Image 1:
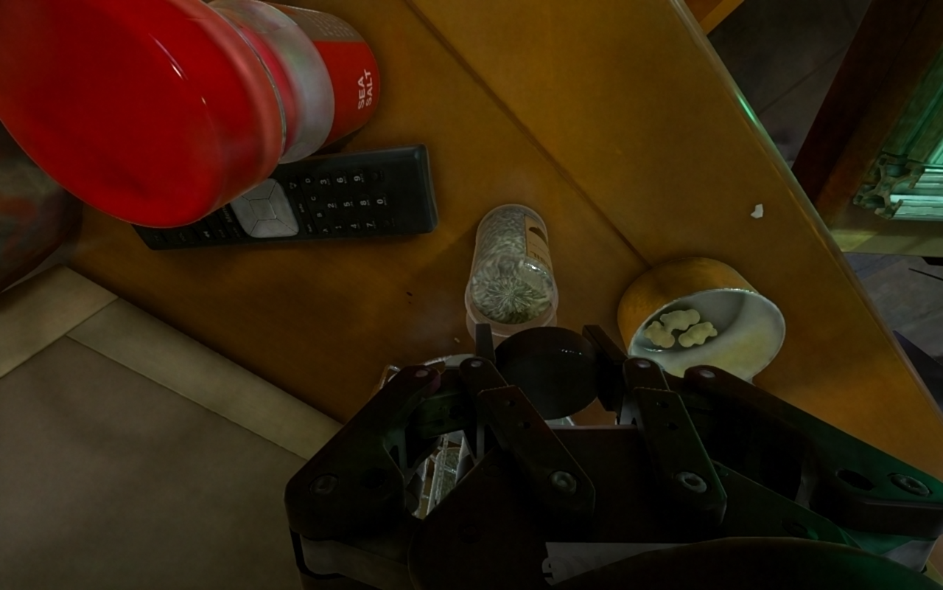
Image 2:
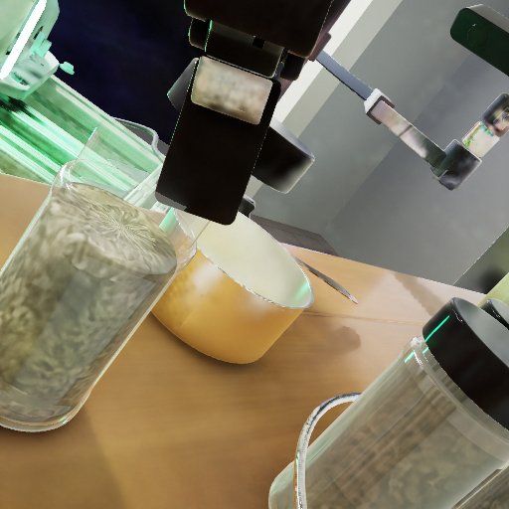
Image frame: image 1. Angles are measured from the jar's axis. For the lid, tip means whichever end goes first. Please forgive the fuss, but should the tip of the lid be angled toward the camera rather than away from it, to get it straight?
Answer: No
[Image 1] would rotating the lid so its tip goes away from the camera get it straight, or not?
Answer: yes
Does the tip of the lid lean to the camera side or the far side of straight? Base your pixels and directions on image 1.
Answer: It leans to the camera side, by 3.7°.
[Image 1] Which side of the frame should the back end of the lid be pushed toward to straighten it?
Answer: Left
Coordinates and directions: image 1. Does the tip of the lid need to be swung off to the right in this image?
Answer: Yes.
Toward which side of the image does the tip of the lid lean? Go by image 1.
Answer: Left
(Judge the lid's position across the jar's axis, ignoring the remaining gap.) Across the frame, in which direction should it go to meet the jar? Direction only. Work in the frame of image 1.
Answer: left
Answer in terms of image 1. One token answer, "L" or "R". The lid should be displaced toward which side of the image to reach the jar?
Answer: L
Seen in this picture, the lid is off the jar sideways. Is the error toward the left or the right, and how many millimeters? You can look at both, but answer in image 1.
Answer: Toward the right, 12.4 mm
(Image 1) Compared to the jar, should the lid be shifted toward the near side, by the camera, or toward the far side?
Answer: Toward the near side, 13.1 mm.
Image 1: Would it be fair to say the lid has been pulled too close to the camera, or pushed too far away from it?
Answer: pushed
